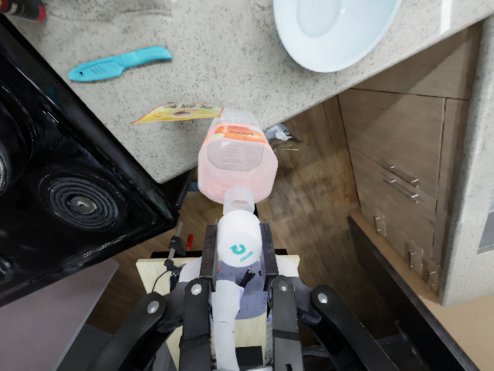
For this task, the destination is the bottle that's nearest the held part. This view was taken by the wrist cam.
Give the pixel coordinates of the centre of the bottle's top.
[238, 211]
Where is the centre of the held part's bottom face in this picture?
[239, 228]
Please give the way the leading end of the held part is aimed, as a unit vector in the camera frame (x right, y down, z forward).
[-0.06, -0.38, 0.92]
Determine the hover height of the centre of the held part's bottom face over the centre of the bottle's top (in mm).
20.4 mm
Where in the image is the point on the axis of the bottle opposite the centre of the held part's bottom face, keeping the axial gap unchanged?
[239, 228]
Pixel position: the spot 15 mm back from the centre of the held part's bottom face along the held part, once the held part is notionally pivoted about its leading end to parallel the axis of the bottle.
[239, 244]
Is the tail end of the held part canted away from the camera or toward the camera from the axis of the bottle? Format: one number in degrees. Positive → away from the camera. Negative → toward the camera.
-9
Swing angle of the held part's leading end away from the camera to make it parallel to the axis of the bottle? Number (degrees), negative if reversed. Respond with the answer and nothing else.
-9
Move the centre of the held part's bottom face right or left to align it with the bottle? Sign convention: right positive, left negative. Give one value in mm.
0.3
